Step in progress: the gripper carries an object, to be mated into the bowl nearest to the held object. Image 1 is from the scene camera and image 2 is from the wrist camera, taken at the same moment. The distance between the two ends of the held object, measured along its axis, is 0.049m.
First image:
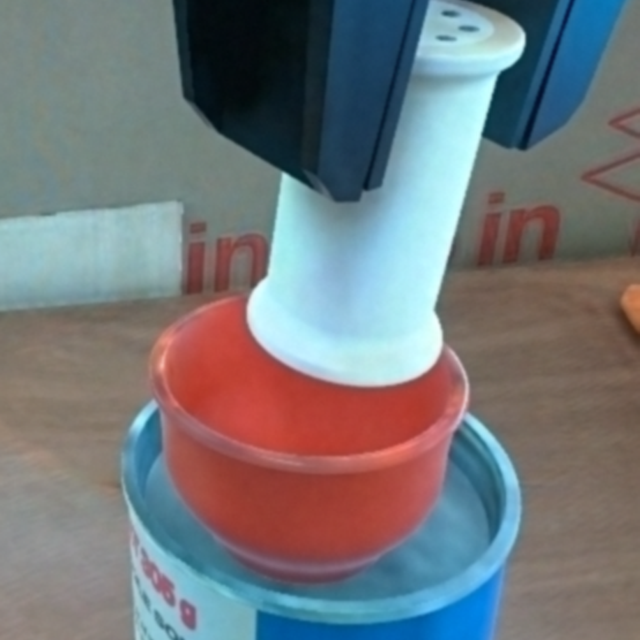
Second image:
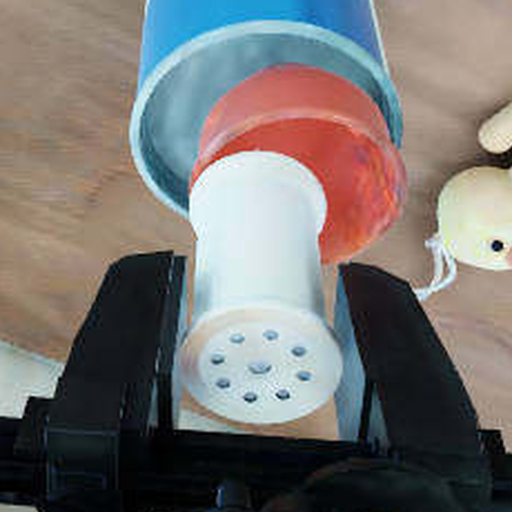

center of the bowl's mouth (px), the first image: (303, 363)
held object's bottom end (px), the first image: (341, 326)
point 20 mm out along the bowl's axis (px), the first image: (308, 245)
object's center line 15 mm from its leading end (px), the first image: (358, 243)
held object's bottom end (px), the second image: (256, 207)
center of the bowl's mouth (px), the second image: (296, 196)
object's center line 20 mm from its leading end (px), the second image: (257, 265)
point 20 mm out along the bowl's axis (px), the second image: (302, 262)
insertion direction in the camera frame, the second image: [0.08, -0.65, 0.76]
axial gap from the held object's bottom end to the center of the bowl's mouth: 3.0 mm
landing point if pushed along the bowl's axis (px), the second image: (256, 197)
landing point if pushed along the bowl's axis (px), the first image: (340, 343)

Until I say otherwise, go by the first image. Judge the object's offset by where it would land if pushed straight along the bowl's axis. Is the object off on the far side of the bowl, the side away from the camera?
Yes

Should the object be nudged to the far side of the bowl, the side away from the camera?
No

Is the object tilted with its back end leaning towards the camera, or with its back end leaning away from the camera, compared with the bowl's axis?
towards

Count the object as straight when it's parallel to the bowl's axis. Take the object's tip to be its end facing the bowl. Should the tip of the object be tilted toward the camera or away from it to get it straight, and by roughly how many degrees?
Toward the camera, 4°

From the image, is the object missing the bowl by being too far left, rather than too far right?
No

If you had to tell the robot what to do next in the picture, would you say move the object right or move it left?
I'd say move it left.

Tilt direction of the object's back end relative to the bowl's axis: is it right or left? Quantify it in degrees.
6° right

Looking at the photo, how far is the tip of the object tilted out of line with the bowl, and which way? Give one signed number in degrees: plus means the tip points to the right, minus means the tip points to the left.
-6°
